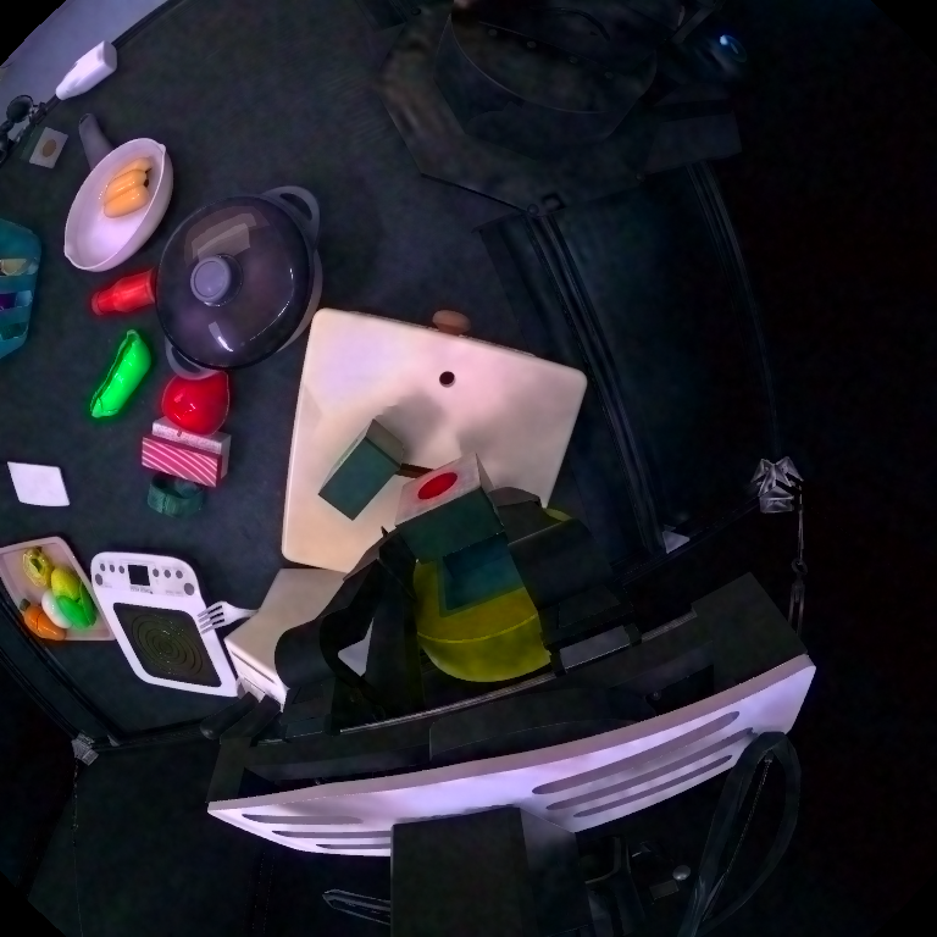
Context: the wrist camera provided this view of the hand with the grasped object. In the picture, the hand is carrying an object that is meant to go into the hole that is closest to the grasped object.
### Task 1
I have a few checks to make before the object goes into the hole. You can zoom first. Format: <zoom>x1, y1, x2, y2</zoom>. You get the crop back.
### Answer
<zoom>340, 440, 580, 680</zoom>
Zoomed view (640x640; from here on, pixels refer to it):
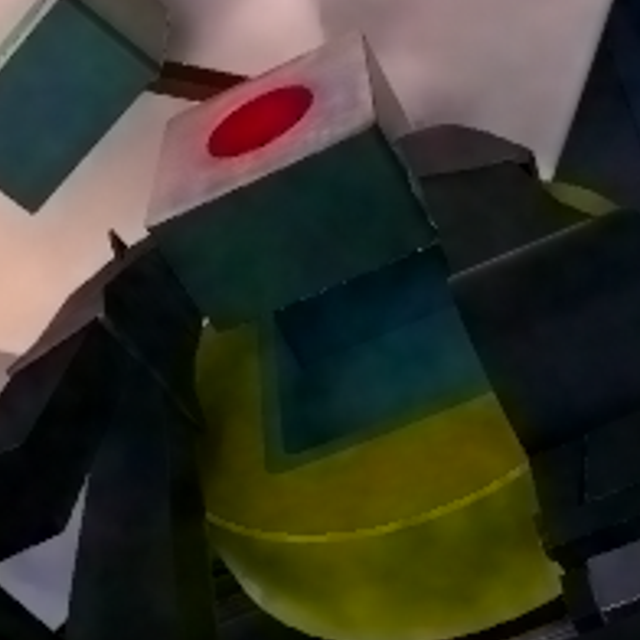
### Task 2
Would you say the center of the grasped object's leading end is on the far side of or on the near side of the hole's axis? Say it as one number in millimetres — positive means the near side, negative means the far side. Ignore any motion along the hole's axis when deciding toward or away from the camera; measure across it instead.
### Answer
-16
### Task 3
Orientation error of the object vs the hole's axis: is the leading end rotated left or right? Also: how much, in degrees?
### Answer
4° right
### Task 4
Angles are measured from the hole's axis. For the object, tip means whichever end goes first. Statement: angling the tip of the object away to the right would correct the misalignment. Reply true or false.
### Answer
false
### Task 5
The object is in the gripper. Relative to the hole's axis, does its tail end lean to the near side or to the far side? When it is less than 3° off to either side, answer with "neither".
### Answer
neither
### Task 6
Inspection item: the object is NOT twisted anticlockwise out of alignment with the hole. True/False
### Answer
True
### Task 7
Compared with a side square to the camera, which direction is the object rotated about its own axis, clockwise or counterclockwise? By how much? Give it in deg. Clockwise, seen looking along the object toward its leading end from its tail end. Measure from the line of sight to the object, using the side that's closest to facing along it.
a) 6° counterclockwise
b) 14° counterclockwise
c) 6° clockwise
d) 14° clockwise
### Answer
d
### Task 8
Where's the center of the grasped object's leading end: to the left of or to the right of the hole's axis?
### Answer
left
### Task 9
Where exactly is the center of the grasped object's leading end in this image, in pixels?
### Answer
(321, 227)
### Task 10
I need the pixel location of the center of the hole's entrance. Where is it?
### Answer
(393, 332)
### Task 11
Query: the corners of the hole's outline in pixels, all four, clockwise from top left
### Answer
(272, 311), (485, 223), (543, 355), (283, 458)
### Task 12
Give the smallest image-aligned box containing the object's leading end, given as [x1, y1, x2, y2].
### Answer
[215, 129, 440, 338]
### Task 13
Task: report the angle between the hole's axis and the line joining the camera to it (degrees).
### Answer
56
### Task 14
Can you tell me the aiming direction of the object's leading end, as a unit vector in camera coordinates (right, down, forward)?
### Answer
[0.44, 0.82, 0.38]
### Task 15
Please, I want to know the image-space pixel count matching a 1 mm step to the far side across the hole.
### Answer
3.6
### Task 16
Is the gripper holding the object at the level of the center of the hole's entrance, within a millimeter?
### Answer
no
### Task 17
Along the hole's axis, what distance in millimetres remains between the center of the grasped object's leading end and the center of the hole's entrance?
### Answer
14 mm
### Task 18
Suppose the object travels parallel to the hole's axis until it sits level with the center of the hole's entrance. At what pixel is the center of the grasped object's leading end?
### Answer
(354, 292)
